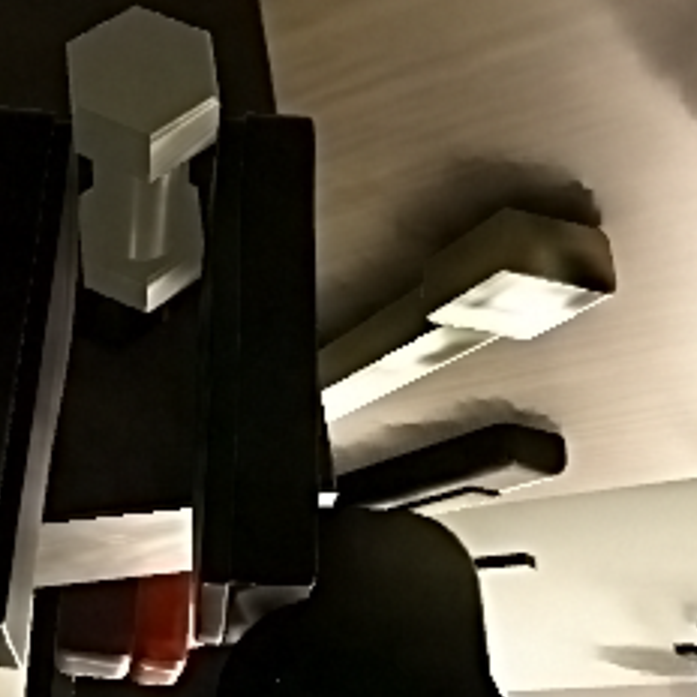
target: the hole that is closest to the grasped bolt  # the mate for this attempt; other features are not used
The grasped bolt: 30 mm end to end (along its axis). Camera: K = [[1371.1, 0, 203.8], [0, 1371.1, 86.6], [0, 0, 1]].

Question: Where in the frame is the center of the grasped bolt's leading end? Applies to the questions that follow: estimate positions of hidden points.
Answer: (140, 253)
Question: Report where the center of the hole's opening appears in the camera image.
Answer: (111, 292)
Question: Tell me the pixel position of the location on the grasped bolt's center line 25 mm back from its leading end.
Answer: (142, 104)
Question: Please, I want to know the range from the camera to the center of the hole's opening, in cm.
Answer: 13.9 cm
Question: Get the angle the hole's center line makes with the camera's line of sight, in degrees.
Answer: 21°
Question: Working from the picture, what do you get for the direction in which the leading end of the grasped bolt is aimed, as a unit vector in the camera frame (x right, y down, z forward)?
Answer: [-0.04, 0.54, 0.84]
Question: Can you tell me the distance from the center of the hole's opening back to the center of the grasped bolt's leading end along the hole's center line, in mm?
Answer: 18 mm
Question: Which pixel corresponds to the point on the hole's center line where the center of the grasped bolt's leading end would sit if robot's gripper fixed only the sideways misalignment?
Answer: (107, 219)
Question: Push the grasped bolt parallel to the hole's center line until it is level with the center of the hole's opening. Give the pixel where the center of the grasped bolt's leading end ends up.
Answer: (141, 322)
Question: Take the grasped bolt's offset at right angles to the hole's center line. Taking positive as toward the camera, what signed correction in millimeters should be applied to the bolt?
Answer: -3 mm
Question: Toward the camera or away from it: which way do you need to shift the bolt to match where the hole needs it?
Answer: Away
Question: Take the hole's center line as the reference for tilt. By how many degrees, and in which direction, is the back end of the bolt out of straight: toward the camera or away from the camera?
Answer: 2°, away from the camera
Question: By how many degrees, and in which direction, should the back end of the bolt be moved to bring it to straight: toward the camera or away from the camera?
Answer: 2°, toward the camera
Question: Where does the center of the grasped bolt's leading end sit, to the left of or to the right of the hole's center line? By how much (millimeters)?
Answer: Right, 3 mm
